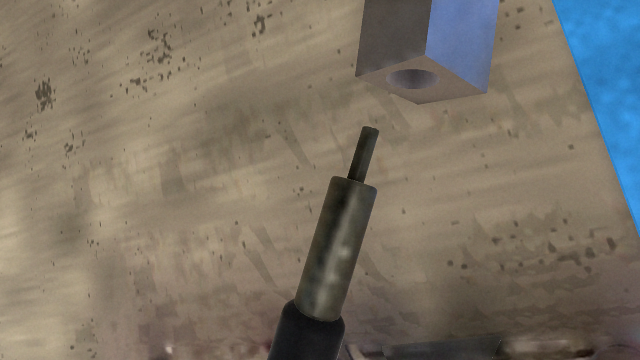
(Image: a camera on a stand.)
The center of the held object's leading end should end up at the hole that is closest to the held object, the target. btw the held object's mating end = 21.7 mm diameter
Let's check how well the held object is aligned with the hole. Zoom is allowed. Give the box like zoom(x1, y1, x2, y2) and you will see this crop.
zoom(160, 20, 500, 360)
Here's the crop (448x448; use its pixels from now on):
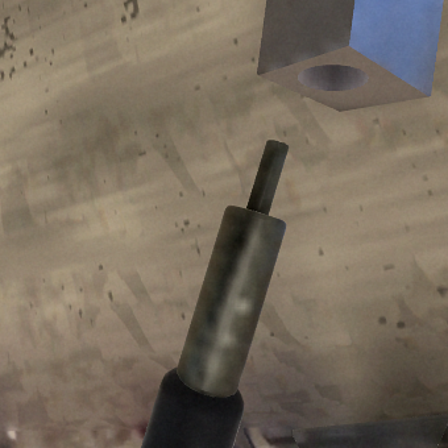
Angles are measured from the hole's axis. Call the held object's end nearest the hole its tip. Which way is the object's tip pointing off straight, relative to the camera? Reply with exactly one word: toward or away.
away
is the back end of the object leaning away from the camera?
no
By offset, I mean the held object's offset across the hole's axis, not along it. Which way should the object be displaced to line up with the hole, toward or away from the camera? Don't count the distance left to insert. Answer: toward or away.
away
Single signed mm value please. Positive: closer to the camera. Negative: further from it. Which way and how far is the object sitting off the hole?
4.9
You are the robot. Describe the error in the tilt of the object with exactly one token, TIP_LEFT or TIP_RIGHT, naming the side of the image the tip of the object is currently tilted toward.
TIP_RIGHT
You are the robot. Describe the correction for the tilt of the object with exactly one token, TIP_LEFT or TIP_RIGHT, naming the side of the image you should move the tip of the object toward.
TIP_LEFT
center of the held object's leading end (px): (278,143)
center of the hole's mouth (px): (332,78)
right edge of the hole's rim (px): (368,80)
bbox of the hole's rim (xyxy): [297, 64, 368, 90]
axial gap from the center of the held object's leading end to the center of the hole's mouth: 25.3 mm
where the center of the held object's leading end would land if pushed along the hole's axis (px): (287,71)
